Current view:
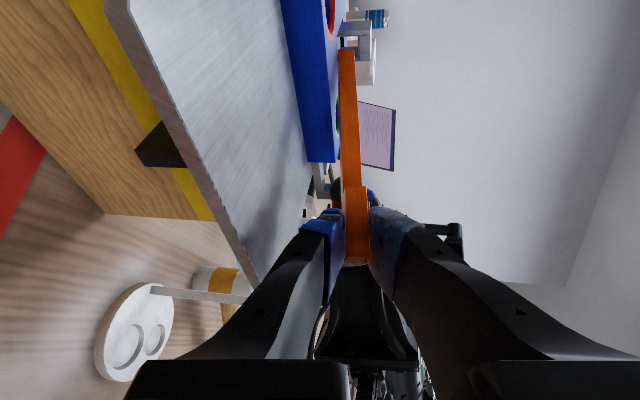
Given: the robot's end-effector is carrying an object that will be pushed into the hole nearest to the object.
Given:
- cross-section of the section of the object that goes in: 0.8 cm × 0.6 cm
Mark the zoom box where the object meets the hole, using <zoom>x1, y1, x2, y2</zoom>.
<zoom>310, 0, 420, 110</zoom>
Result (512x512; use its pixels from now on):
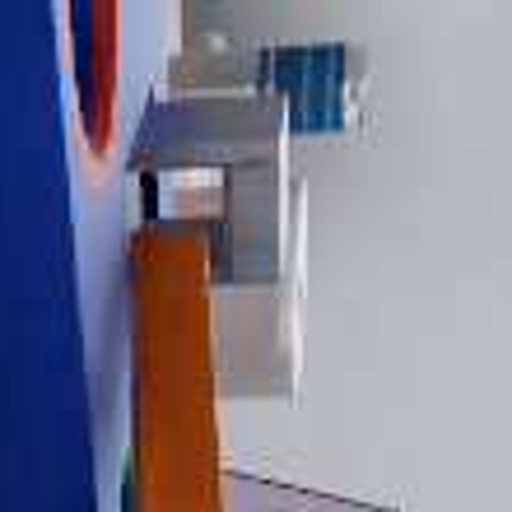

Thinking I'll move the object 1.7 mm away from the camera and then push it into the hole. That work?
No. Swing the object's tail end 14.2° left and 23.6° toward the camera, pivoting on its leading end. Roll it 8.2° counterclockwise, as seen from its tail end. Then make that move, and push it straight in.

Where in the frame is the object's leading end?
(165, 244)

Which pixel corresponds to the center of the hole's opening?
(173, 217)

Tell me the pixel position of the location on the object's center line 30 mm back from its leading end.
(174, 484)

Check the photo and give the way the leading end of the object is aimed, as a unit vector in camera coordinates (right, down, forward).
[0.00, -0.96, 0.29]

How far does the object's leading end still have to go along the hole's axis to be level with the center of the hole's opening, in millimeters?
11.8 mm

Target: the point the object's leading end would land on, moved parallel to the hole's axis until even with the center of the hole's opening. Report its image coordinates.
(177, 202)
